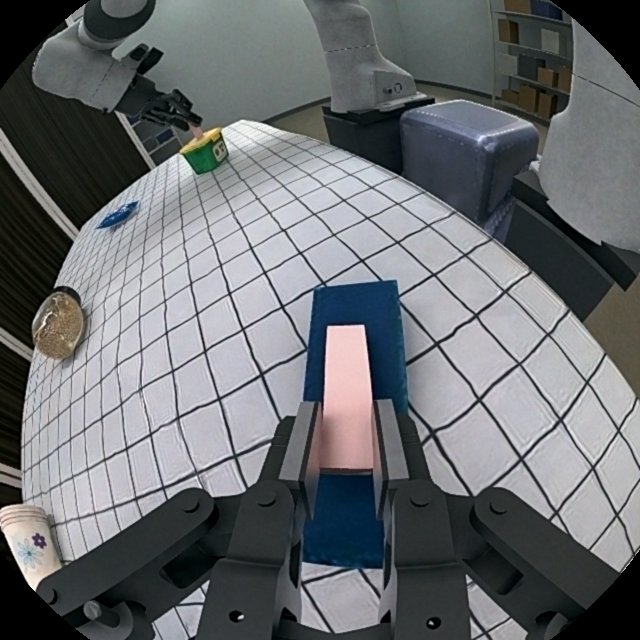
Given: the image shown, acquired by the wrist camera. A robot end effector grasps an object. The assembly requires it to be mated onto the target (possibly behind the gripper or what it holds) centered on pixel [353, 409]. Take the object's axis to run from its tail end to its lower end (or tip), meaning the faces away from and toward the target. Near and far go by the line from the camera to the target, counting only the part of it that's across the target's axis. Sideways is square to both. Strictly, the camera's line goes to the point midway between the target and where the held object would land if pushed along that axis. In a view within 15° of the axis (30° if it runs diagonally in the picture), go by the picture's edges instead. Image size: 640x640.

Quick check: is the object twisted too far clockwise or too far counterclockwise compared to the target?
counterclockwise

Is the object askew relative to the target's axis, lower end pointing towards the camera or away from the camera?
Towards

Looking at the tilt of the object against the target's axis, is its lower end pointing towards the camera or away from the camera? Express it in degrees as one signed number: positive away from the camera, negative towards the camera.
-9

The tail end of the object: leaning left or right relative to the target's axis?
Right

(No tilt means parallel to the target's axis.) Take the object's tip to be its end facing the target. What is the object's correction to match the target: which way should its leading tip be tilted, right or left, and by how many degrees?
Right, 12 degrees

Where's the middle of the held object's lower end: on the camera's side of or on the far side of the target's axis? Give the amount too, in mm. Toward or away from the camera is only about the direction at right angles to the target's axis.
4 mm to the far side

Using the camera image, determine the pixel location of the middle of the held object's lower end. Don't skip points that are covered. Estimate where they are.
[346, 392]

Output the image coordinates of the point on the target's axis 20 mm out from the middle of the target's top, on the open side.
[347, 398]

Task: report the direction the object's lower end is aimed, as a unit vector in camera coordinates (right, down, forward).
[0.12, 0.72, 0.68]

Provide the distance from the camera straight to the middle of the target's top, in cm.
13.5 cm

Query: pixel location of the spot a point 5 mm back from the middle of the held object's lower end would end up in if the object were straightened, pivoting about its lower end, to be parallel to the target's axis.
[345, 389]

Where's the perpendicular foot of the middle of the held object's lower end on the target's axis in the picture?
[348, 400]
